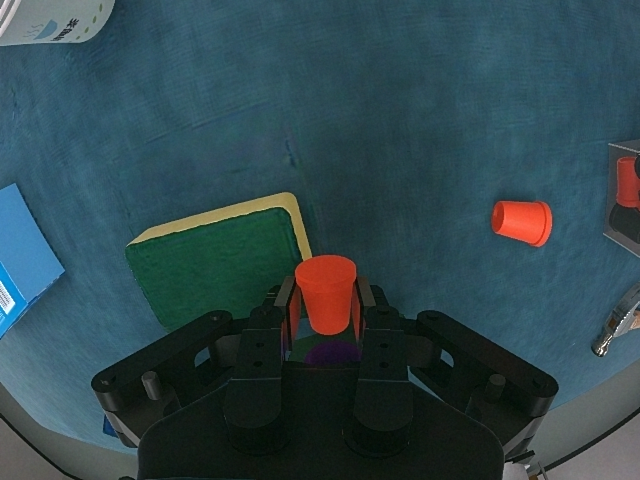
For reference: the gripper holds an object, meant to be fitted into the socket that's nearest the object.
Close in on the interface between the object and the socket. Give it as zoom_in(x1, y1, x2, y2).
zoom_in(270, 230, 460, 420)
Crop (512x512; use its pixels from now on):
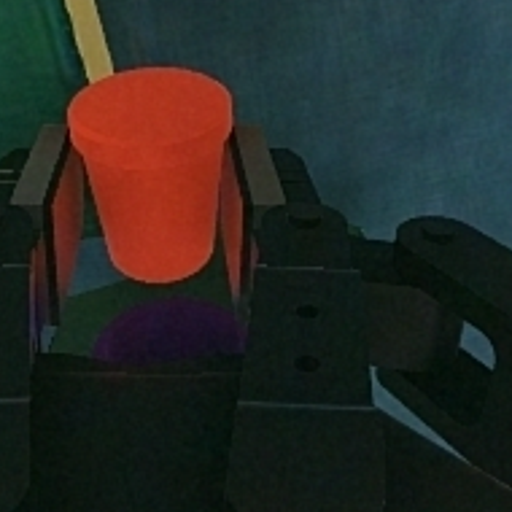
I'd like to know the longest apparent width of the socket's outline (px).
137 px
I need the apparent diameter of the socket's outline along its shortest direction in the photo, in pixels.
98 px
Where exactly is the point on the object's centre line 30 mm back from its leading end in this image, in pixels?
(150, 120)
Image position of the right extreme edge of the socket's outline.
(242, 345)
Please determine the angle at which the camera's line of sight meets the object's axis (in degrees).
51.6 deg
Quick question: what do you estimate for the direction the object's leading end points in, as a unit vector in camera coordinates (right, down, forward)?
[0.08, 0.92, 0.38]
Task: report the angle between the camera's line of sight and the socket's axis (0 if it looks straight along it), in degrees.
42.7 deg
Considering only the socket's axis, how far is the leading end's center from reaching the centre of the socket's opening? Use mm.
18 mm
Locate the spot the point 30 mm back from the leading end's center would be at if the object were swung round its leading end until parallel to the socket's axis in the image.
(150, 123)
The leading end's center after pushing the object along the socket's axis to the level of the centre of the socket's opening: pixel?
(167, 315)
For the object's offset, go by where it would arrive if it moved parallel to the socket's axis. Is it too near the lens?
No
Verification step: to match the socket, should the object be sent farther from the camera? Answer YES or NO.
NO
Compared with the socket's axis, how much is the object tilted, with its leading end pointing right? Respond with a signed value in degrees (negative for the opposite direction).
-0.1
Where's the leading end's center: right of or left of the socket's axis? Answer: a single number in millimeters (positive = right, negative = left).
-1
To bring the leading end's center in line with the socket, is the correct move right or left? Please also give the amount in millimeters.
right, 1 mm
